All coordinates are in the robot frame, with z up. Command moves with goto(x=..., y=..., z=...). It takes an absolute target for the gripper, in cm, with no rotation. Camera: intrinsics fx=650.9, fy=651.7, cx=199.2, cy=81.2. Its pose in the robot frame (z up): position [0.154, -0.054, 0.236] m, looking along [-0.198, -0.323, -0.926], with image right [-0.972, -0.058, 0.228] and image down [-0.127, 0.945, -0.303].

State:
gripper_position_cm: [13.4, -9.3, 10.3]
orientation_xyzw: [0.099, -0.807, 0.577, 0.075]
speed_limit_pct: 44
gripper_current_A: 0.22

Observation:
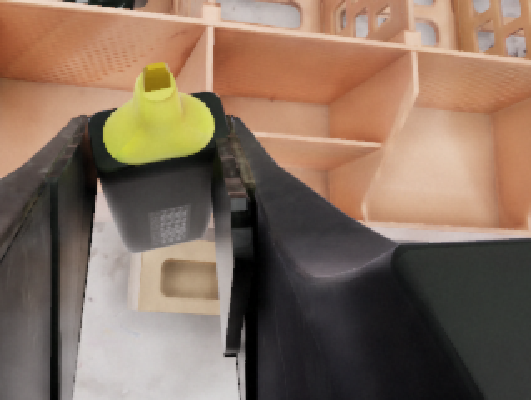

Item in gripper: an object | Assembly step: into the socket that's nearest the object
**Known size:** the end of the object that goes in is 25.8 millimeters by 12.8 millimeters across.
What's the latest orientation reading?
[0.099, -0.807, 0.577, 0.075]

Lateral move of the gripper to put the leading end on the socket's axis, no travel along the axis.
goto(x=10.9, y=-8.1, z=10.3)

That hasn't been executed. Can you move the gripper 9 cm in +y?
goto(x=13.4, y=-0.3, z=10.3)
